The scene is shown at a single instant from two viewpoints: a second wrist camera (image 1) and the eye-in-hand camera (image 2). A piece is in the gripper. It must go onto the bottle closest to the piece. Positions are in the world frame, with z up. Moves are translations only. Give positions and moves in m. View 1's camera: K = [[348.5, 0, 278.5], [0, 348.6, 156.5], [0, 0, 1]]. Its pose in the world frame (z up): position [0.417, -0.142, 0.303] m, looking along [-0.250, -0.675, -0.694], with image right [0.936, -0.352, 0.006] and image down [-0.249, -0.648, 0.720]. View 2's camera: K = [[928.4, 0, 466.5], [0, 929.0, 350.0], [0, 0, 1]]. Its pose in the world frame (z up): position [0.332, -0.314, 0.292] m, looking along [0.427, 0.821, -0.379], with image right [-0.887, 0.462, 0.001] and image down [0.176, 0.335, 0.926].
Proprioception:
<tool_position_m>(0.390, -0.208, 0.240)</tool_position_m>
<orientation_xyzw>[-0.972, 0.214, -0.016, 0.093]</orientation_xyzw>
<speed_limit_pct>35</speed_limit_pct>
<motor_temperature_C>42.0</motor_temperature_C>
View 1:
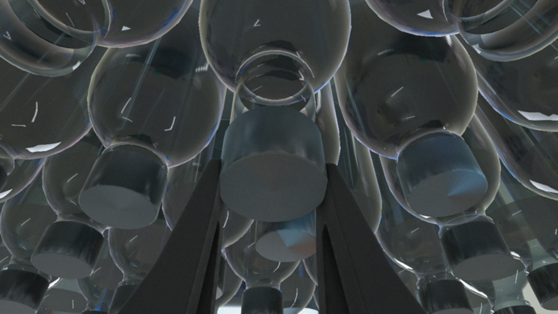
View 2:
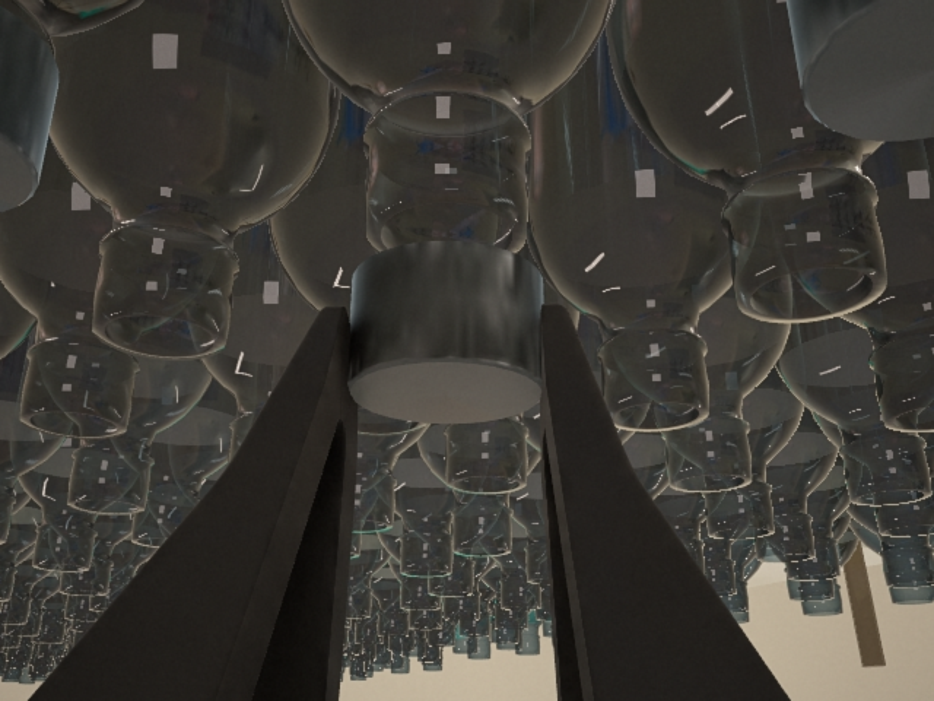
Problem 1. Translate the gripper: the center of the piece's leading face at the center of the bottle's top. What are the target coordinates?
(0.391, -0.207, 0.231)
